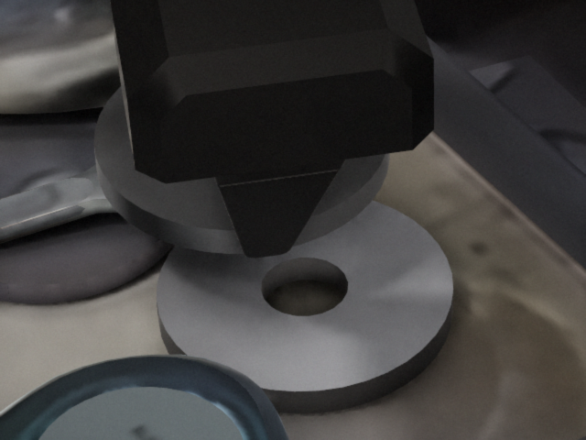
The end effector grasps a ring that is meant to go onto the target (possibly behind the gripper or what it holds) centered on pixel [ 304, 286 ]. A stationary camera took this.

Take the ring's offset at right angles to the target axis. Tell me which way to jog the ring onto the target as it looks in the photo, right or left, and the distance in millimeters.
Right, 14 millimeters

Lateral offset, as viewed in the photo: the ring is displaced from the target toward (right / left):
Left

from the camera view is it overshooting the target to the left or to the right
to the left

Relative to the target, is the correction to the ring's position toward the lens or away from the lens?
Toward the lens
